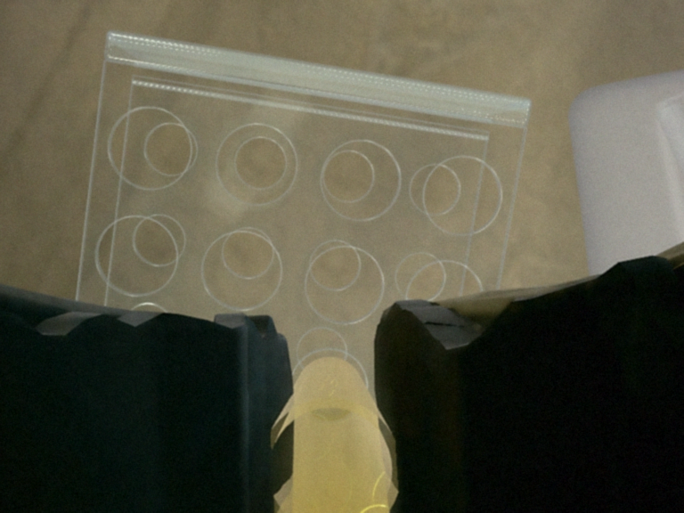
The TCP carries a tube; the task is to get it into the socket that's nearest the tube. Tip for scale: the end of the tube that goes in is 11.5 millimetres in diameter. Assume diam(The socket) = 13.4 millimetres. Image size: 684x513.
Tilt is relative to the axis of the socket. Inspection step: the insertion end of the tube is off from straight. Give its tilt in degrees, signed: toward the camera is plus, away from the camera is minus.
-11°

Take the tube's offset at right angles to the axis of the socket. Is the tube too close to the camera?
Yes.
